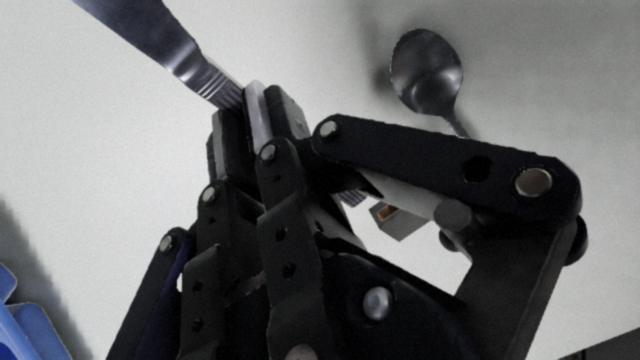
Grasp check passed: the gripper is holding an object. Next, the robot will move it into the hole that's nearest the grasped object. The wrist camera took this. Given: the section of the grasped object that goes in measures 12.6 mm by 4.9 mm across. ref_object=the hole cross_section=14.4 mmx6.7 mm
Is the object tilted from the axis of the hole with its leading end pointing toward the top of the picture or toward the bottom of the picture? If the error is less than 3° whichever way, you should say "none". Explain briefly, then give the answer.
Leading end at (358, 200)
50 mm back along its center line: (311, 162)
If it were straight, that would be at (310, 164)
The difference has a component of 1.8 px toward the top of the picture
At about 1.86 px/mm, that's 1.8 / 1.86 = 1.0 mm
Its tail end leans asin(1.0 / 50) = 1° that way, so its leading end points toward the bottom of the picture
Answer: none
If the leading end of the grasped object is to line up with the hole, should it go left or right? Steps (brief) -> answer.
Leading end at (358, 200), hole at (389, 210)
Gap along the axis ≈ 31.8 mm
Pushed straight in, it lands at (381, 216)
Its miss has a component of 8.1 px left
Scale that way ≈ 1.49 px/mm
Offset = 8.1 / 1.49 = 5.4 mm
Answer: right
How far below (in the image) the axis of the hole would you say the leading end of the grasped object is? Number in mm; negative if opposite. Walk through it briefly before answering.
Leading end at (358, 200), hole at (389, 210)
Gap along the axis ≈ 31.8 mm
Pushed straight in, it lands at (381, 216)
Its miss has a component of 5.1 px toward the bottom of the picture
Scale that way ≈ 1.47 px/mm
Offset = 5.1 / 1.47 = 3.5 mm
Answer: 3.5
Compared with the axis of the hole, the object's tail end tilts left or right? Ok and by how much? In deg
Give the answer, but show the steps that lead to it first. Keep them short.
Leading end at (358, 200)
50 mm back along its center line: (311, 162)
If it were straight, that would be at (310, 164)
The difference has a component of 1.3 px right
At about 1.85 px/mm, that's 1.3 / 1.85 = 0.7 mm
Its tail end leans asin(0.7 / 50) = 1° that way, so its leading end points left
Answer: 1° right
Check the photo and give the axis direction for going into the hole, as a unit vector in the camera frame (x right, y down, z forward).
[0.54, 0.38, 0.75]
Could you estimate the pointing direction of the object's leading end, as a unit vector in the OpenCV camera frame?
[0.53, 0.40, 0.75]
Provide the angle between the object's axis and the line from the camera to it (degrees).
35
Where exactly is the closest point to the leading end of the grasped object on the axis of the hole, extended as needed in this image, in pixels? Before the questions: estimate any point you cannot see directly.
(367, 192)
